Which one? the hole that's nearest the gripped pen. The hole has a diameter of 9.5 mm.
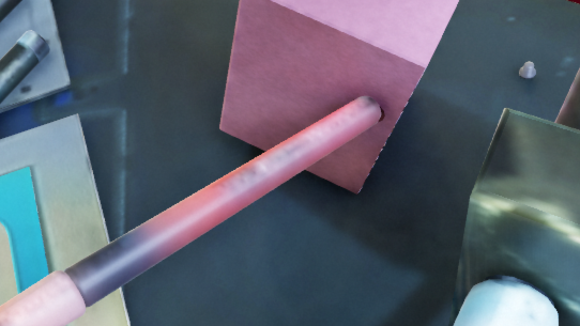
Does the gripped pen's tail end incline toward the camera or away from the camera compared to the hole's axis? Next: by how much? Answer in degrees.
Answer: Toward, 3.4°
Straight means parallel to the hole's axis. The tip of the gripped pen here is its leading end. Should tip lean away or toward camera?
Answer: toward
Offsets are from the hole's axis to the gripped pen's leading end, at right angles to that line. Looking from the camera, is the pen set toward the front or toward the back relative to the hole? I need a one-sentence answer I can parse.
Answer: It is set toward the front.
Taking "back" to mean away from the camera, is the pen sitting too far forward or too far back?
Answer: too far forward
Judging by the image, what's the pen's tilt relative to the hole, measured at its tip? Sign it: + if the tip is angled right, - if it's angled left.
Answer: 26.9°
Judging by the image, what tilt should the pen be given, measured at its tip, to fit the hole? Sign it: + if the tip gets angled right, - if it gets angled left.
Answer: -26.9°
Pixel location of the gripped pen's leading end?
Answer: (373, 106)
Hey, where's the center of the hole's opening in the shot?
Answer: (367, 110)
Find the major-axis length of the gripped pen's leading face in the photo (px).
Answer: 29 px
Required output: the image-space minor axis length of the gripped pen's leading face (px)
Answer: 17 px
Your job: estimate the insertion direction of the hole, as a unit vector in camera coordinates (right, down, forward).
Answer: [0.47, -0.81, 0.36]
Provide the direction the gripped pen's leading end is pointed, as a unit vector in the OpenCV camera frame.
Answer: [0.81, -0.50, 0.30]
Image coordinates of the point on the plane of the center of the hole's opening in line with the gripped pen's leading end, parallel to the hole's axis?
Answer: (375, 102)
